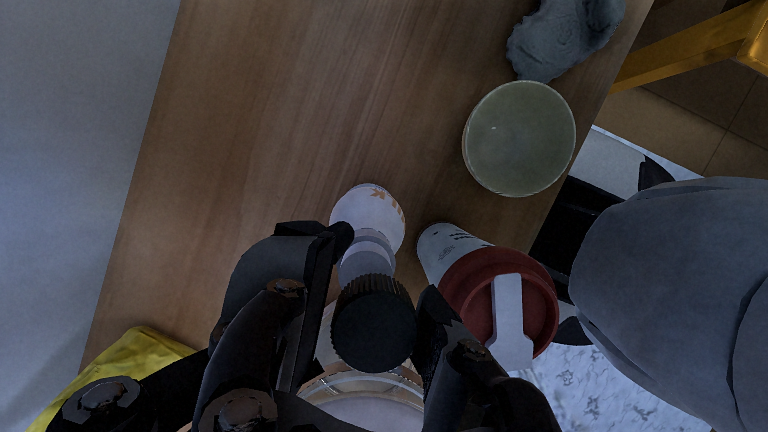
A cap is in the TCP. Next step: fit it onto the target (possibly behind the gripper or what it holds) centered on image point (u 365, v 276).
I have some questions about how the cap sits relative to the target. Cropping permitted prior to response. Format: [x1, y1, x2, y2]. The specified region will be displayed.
[290, 240, 430, 380]
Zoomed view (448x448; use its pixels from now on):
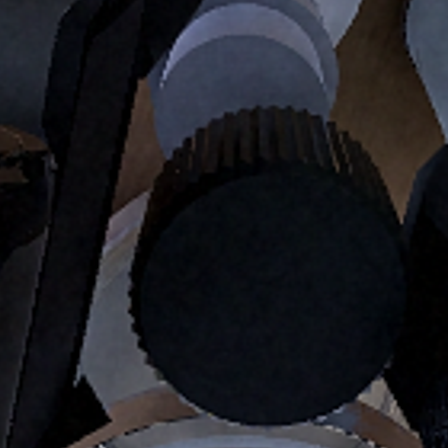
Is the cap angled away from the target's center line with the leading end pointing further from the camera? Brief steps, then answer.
If it were straight, the cap would be seen about 28° from end-on
It's seen about 24° from end-on
Its back end leans 28 - 24 = 4° nearer to the camera, so its leading end points further from the camera
Answer: Yes
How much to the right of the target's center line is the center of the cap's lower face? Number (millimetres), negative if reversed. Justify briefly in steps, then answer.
Leading end at (269, 223), target at (242, 118)
Gap along the axis ≈ 20.9 mm
Pushed straight on, it lands at (266, 155)
Its miss has a component of 24.5 px to the right
Scale that way ≈ 6.68 px/mm
Offset = 24.5 / 6.68 = 3.7 mm
Answer: +3.7
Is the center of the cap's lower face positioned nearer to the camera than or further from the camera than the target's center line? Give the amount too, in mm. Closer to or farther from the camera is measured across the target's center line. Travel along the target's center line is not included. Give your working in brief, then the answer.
Leading end at (269, 223), target at (242, 118)
Gap along the axis ≈ 20.9 mm
Pushed straight on, it lands at (266, 155)
Its miss has a component of 37.6 px further from the camera
Scale that way ≈ 6.32 px/mm
Offset = 37.6 / 6.32 = 5.9 mm
Answer: Further, 5.9 mm
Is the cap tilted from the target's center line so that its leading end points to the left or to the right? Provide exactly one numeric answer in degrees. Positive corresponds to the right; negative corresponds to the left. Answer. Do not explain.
-1
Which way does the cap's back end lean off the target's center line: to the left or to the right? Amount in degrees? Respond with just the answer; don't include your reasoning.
Right, 1°
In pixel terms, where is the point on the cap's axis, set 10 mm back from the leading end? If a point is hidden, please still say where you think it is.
(271, 260)
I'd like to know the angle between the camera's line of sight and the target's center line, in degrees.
22°
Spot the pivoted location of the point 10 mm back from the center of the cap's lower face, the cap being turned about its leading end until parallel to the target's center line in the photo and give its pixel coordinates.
(270, 265)
